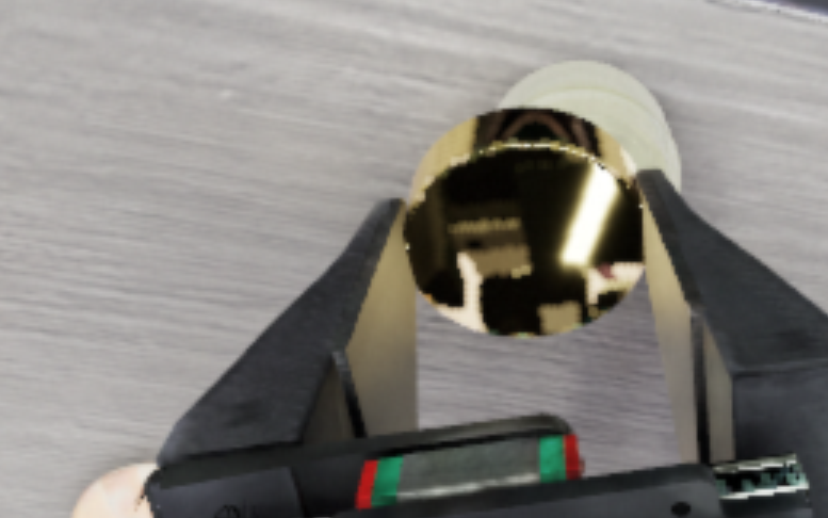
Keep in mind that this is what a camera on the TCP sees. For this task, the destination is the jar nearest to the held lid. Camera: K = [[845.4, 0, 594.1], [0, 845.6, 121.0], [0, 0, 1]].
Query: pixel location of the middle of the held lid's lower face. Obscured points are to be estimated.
(527, 207)
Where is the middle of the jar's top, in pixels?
(583, 204)
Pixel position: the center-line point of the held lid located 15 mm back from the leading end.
(527, 246)
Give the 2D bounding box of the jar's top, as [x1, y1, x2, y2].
[488, 115, 677, 287]
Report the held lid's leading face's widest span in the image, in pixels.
232 px
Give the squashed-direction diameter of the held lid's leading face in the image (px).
188 px
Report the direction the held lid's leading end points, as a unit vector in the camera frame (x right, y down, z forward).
[-0.08, -0.50, 0.86]
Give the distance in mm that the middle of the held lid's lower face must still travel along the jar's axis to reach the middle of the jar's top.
11 mm
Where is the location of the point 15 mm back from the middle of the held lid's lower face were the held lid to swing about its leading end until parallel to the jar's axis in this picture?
(525, 235)
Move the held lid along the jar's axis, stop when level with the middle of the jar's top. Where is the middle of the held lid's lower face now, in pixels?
(528, 189)
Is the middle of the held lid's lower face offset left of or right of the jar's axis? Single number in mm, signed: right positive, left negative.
-14
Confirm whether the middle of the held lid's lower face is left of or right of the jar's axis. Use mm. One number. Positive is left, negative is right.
14
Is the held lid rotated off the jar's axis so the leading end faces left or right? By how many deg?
Left, 2 degrees
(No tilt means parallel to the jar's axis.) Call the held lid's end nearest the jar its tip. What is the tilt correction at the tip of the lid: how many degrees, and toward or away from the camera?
11° away from the camera
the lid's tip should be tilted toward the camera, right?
no
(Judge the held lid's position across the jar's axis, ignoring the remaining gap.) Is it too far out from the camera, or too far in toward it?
Too far in toward the camera, 4 mm.
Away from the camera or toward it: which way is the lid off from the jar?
toward
